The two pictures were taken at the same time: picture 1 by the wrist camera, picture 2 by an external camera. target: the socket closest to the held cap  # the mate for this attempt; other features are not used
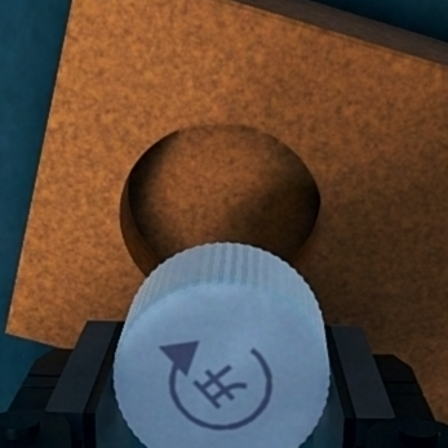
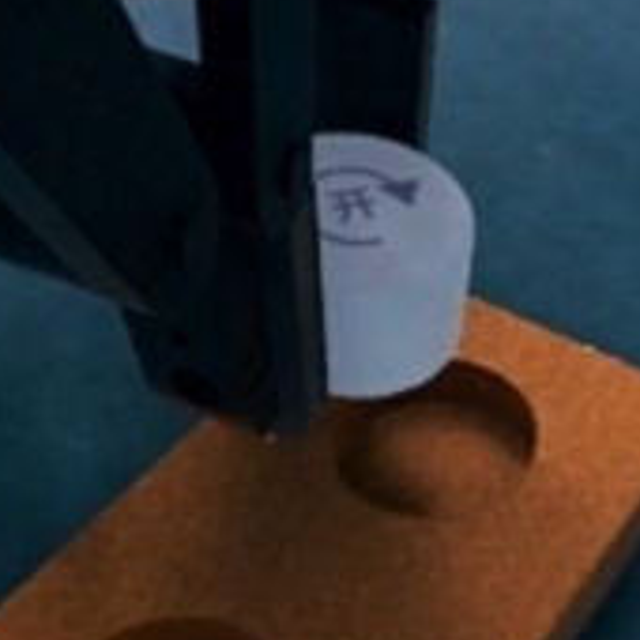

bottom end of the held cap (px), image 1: [225, 336]
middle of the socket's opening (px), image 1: [220, 220]
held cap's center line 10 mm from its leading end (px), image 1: [222, 360]
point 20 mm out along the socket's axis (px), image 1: [214, 270]
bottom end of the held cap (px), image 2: [355, 315]
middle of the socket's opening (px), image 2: [432, 432]
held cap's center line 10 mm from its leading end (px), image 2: [354, 260]
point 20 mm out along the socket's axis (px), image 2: [423, 341]
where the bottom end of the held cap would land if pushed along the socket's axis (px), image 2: [375, 428]
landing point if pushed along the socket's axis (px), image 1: [231, 269]

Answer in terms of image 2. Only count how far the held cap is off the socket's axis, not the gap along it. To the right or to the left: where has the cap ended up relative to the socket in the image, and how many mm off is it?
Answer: To the left, 9.7 mm

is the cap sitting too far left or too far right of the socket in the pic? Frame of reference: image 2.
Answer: too far left

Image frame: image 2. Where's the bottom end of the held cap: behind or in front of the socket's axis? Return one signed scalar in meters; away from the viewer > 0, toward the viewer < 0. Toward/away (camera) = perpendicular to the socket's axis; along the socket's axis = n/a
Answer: 0.0024

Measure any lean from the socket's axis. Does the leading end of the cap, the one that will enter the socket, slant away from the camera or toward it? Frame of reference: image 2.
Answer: away

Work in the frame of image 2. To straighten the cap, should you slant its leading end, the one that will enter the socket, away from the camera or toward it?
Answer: toward
